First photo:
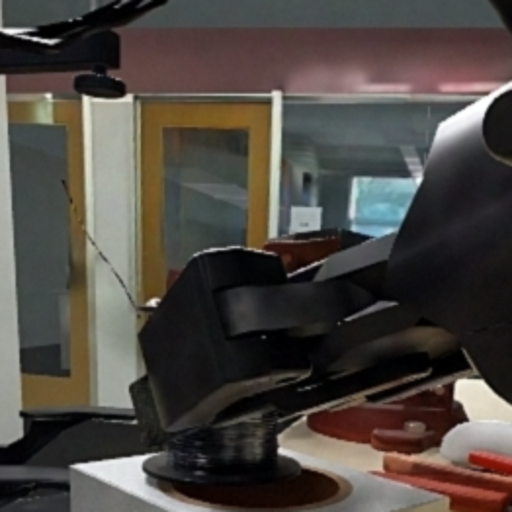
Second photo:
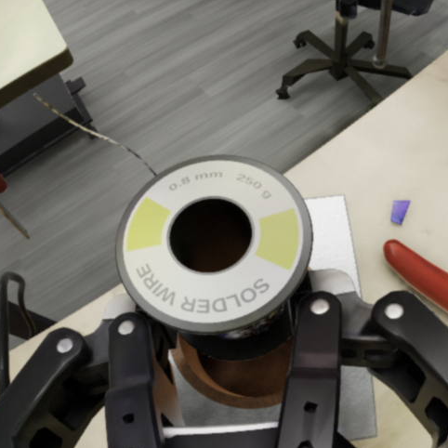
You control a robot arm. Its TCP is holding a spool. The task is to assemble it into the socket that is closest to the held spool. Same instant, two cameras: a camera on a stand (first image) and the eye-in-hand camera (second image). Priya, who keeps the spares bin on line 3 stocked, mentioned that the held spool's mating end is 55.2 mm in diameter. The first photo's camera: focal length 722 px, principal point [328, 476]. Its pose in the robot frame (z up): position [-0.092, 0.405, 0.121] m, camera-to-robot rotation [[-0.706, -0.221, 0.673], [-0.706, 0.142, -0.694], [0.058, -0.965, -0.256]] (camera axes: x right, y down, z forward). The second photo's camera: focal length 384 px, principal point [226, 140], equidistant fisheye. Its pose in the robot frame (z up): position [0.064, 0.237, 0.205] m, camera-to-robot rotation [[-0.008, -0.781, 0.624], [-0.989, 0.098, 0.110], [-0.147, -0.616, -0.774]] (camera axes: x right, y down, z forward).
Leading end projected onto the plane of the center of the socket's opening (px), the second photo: [237, 295]

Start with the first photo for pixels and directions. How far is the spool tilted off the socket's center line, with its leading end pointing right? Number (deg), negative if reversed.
1
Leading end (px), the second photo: [236, 293]
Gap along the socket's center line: 0.3 cm
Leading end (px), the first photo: [222, 468]
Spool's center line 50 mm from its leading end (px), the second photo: [216, 241]
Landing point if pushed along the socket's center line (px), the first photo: [222, 476]
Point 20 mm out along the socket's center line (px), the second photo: [245, 314]
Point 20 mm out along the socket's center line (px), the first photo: [258, 426]
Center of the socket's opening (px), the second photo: [251, 325]

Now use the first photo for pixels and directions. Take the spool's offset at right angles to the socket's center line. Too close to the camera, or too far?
Too far.
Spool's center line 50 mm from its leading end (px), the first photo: [224, 323]

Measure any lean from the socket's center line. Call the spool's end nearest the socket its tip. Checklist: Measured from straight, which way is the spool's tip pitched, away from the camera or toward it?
The tip is pitched 2° toward the camera.

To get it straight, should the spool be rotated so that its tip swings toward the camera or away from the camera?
Away from the camera
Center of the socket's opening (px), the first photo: [256, 482]
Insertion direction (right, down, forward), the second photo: [0.15, 0.62, 0.77]

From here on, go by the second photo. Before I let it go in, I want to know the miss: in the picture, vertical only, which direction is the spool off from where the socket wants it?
Up
